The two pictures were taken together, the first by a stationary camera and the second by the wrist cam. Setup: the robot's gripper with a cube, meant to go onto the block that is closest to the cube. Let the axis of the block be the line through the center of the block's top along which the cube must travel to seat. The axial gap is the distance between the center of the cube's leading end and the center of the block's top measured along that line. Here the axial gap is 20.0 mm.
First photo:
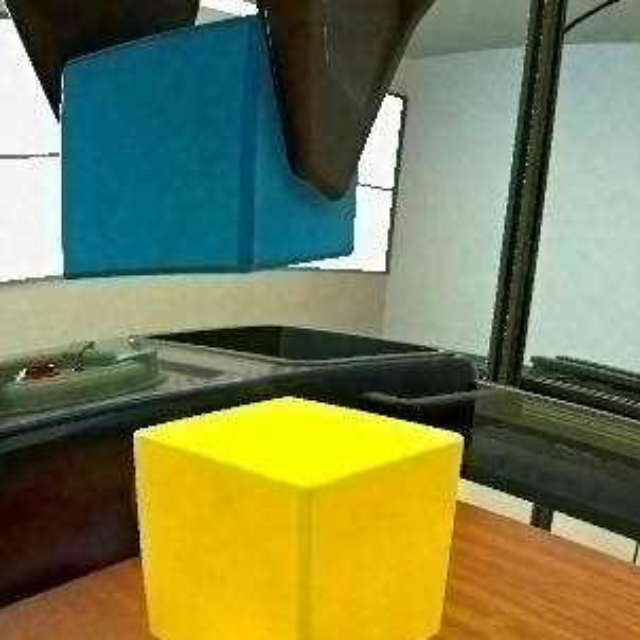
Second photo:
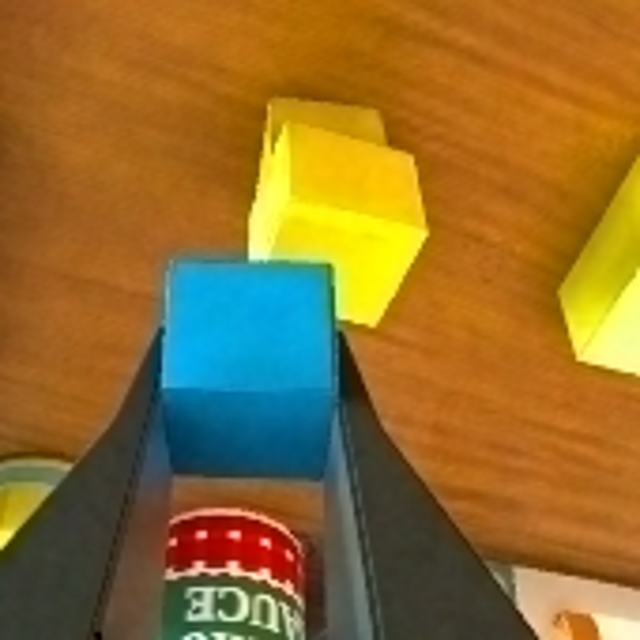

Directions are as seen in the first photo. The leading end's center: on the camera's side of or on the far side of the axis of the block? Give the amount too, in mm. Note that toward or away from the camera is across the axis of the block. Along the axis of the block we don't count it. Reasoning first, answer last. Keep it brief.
The first photo: leading end at [211, 262], block at [297, 428]
The second photo: leading end at [250, 309], block at [335, 266]
Let g be the gap along the axis, d the offset away from the first photo's camera, and s the offset to the right in the first photo
s ≈ -11.6 mm
In the first photo it looks 22.6 mm out along the axis: 0.97 g + 0.24 d + 0.02 s = 22.6
In the second photo it looks 7.3 mm out along the axis: 0.66 g - 0.68 d - 0.32 s = 7.3
Solving: g = 20.0 mm, d = 14.2 mm
Final answer: 14.2 mm to the far side
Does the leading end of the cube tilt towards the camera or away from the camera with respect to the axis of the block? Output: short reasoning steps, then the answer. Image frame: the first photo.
Leading end at [211, 262]
20 mm back along its center line: [214, 118]
If it were straight, that would be at [222, 120]
The difference has a component of 3.0 px towards the camera
At about 1.63 px/mm, that's 3.0 / 1.63 = 1.8 mm
Its back end leans asin(1.8 / 20) = 5° that way, so its leading end points away from the camera
Final answer: Away
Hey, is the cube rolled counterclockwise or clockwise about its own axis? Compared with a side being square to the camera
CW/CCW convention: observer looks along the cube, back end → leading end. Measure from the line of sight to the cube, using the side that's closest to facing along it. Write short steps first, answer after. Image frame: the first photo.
Across its leading end, its midline runs from [130, 265] to [309, 263]
Square to the camera, that would run from [103, 273] to [320, 258]
So it's rolled about 35° clockwise
Final answer: Clockwise
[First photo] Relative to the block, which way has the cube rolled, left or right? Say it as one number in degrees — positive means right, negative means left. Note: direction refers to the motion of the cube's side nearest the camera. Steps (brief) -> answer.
Across its leading end, its midline runs from [130, 265] to [309, 263]
Matched to the block, that would run from [150, 262] to [290, 266]
So it's rolled about 15° right
Final answer: 15
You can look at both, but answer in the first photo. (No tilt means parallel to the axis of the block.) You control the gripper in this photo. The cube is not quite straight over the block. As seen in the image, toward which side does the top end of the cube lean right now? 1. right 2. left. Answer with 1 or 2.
2
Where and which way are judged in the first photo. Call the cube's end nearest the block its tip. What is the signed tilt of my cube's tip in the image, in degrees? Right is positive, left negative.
3°
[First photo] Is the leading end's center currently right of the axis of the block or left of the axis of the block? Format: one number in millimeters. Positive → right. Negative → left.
-11.6
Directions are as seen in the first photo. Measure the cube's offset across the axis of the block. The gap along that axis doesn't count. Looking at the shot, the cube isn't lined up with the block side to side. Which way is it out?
Left
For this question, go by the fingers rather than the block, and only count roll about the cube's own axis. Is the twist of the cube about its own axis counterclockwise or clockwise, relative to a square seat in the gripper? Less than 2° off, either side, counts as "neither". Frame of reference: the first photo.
neither
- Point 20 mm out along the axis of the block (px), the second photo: [339, 334]
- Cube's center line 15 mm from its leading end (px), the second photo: [248, 372]
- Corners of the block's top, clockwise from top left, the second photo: [286, 195], [430, 233], [378, 329], [245, 298]
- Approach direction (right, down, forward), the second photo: [0.09, -0.72, 0.69]
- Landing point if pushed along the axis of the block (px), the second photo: [253, 241]
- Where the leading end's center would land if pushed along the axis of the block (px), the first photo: [208, 405]
